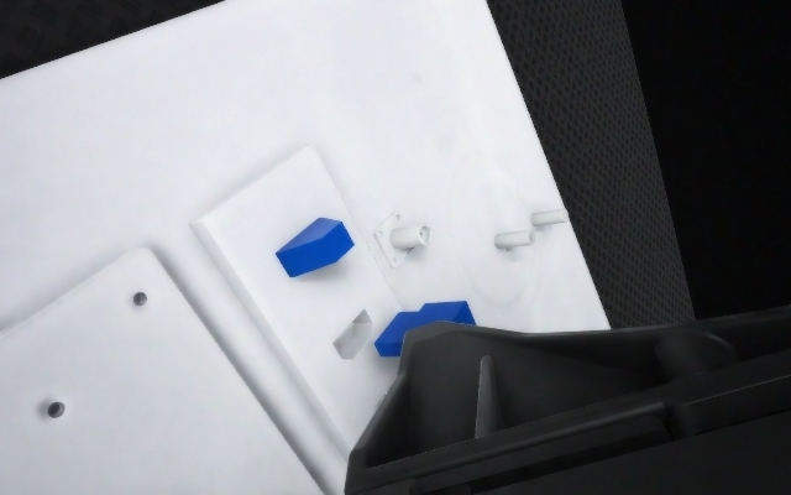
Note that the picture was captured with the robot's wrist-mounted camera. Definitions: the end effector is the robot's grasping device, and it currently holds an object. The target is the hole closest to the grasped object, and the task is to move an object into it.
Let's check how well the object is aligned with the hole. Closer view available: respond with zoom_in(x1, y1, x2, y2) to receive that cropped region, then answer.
zoom_in(280, 260, 430, 410)
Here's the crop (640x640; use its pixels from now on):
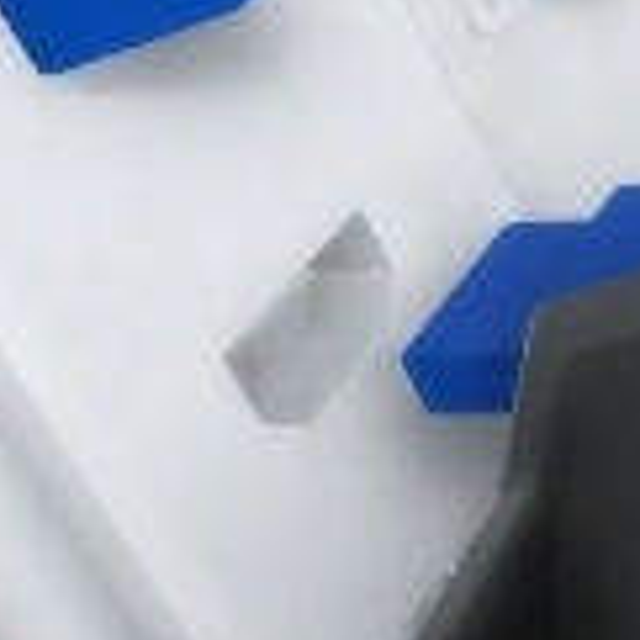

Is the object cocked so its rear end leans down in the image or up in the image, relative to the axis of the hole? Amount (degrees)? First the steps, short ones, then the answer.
Leading end at [475, 330]
10 mm back along its center line: [578, 328]
If it were straight, that would be at [571, 332]
The difference has a component of 3.7 px up in the image
At about 13.36 px/mm, that's 3.7 / 13.36 = 0.3 mm
Its rear end leans asin(0.3 / 10) = 2° that way, so its leading end points down in the image
=> up, 2 degrees

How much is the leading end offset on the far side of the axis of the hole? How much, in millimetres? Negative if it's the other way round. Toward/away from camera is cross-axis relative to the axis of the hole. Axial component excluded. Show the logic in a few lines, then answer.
Leading end at [475, 330], hole at [323, 328]
Gap along the axis ≈ 11.6 mm
Pushed straight in, it lands at [372, 328]
Its miss has a component of 49.0 px away from the camera
Scale that way ≈ 8.99 px/mm
Offset = 49.0 / 8.99 = 5.5 mm
=> 5.5
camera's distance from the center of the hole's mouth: 19.1 cm
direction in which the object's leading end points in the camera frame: [-0.78, 0.11, 0.61]
